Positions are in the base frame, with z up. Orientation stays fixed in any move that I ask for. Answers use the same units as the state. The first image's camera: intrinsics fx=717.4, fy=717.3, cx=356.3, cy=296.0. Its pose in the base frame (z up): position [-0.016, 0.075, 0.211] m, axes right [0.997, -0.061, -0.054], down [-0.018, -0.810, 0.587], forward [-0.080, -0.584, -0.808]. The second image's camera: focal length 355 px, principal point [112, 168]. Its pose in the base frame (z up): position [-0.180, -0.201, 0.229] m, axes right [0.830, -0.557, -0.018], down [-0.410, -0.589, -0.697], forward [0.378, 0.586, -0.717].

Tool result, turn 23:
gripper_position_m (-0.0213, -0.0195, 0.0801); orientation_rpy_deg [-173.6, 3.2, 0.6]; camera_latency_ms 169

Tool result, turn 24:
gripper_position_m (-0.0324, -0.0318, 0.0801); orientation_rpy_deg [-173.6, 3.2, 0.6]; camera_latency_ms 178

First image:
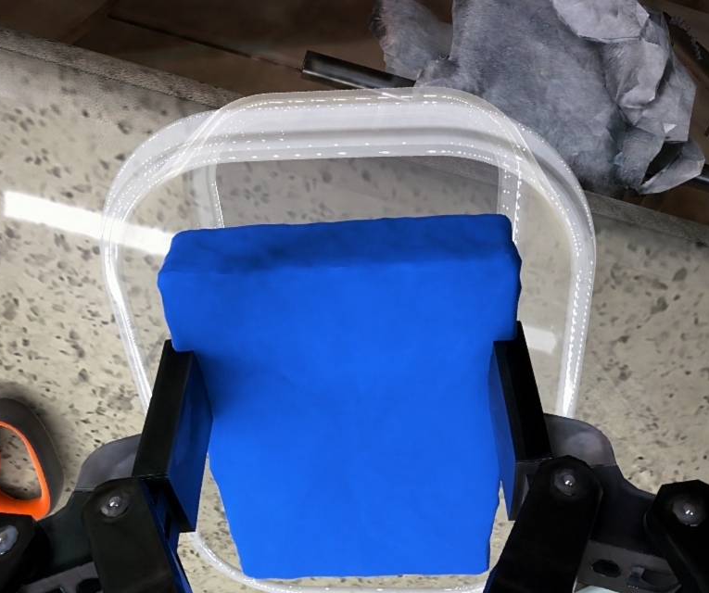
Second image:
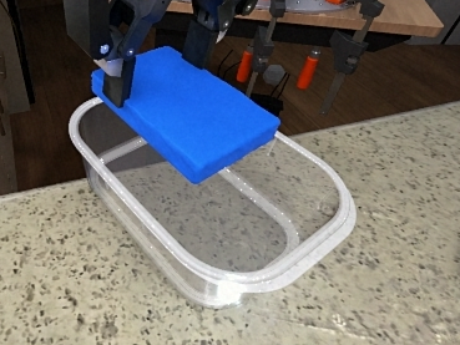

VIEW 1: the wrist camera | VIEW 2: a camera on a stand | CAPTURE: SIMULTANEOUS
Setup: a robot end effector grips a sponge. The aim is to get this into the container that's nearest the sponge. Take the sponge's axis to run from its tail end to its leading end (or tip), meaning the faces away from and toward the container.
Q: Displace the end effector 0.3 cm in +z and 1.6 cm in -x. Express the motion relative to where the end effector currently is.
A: (-0.0160, 0.0000, 0.0030)
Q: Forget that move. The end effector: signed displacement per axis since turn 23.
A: (-0.0111, -0.0123, 0.0000)
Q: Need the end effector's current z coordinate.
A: 0.0801
